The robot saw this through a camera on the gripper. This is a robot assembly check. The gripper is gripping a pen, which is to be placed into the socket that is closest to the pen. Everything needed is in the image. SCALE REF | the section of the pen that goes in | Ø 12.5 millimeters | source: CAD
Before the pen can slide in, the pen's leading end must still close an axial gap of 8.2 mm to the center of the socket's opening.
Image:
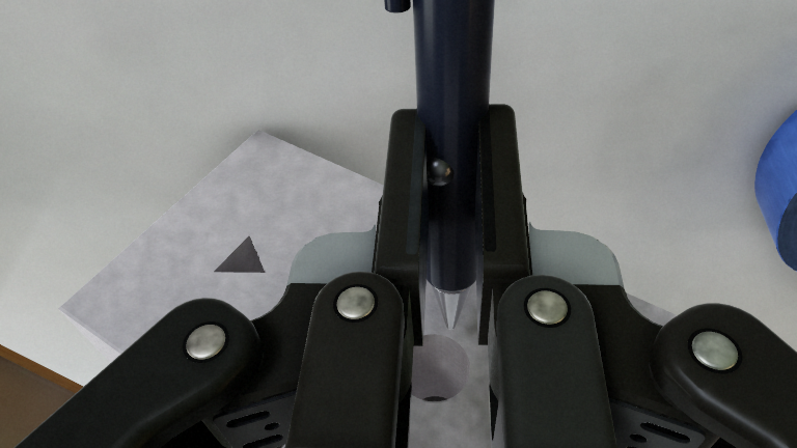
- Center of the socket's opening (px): [433, 366]
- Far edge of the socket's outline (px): [433, 334]
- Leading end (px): [450, 327]
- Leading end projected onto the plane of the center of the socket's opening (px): [450, 342]
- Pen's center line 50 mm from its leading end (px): [452, 166]
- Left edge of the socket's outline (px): [396, 366]
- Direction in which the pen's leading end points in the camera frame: [0.06, 0.73, 0.69]
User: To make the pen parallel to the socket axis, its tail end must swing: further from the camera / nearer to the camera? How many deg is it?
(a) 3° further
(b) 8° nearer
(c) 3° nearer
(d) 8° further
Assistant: b
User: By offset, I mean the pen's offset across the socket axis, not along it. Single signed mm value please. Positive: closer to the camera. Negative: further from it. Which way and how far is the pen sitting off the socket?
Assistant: -6.6
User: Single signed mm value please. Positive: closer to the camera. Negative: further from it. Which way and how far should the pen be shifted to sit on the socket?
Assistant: 6.6
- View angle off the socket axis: 26°
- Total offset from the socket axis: 8.0 mm
